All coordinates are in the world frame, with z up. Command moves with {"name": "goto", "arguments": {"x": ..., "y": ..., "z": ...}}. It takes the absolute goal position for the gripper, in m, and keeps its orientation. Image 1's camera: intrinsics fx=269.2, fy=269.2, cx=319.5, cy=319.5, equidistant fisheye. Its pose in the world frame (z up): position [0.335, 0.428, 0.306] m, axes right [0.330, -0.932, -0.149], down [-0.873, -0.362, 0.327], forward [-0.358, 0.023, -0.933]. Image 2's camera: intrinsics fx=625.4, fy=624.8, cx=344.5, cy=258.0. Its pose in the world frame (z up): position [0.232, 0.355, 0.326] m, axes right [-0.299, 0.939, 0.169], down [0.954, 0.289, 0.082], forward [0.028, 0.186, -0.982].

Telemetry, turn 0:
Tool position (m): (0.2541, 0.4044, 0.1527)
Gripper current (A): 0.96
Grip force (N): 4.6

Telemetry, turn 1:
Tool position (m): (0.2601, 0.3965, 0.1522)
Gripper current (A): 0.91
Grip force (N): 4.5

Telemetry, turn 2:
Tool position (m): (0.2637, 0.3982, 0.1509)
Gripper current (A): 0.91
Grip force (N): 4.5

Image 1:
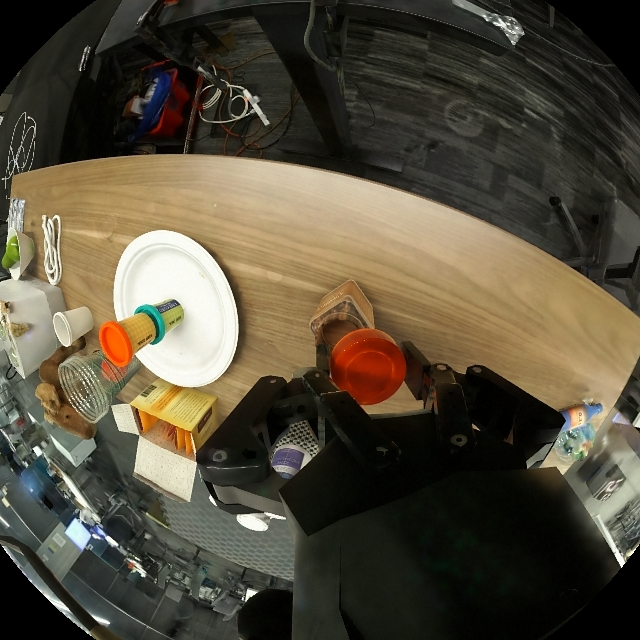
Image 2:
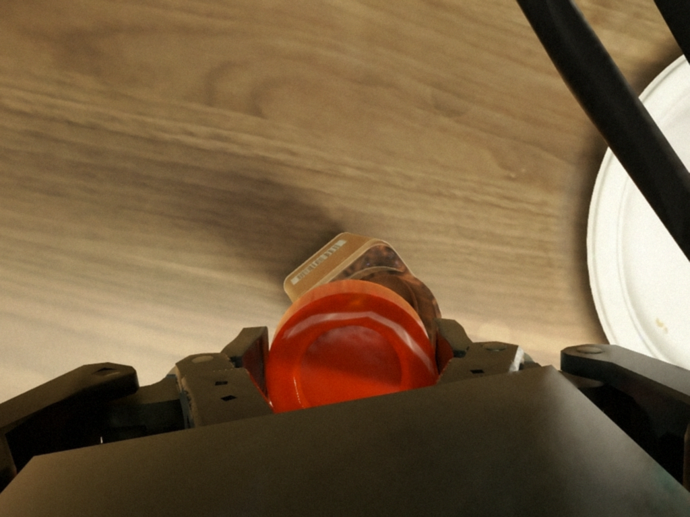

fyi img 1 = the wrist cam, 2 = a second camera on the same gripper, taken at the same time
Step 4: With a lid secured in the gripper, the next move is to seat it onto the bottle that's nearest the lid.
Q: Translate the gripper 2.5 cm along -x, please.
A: {"name": "goto", "arguments": {"x": 0.2387, "y": 0.3982, "z": 0.1509}}
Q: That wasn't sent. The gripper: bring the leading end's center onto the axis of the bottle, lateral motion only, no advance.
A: {"name": "goto", "arguments": {"x": 0.2559, "y": 0.4153, "z": 0.1509}}
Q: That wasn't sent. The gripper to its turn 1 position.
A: {"name": "goto", "arguments": {"x": 0.2601, "y": 0.3965, "z": 0.1522}}
